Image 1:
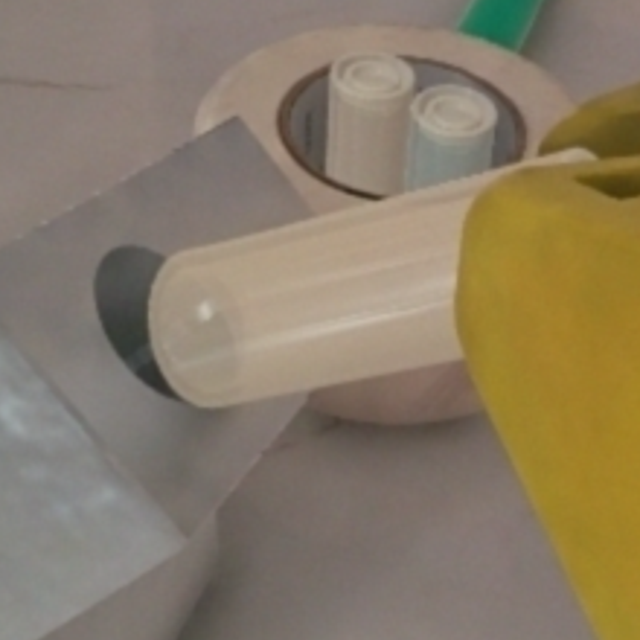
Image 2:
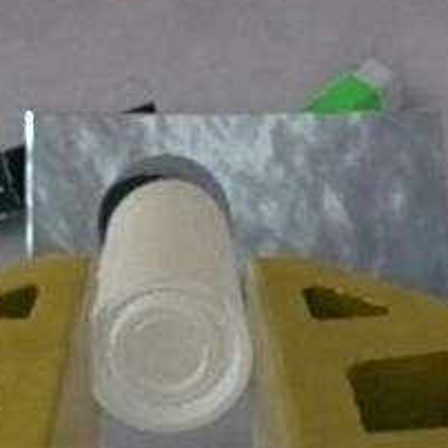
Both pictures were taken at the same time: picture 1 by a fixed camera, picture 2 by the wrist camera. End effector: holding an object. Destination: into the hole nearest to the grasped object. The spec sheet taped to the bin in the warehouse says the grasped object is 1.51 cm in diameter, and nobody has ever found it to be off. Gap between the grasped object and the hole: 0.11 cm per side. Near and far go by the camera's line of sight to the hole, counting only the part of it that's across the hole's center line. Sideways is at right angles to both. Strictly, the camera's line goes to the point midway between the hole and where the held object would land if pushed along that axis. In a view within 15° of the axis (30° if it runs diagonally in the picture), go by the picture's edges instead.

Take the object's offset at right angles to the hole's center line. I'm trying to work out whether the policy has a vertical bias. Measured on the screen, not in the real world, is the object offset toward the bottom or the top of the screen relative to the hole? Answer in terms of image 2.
Bottom
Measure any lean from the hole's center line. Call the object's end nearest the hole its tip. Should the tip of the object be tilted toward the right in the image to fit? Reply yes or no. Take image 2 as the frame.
no
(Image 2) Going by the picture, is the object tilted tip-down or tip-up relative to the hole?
tip-up
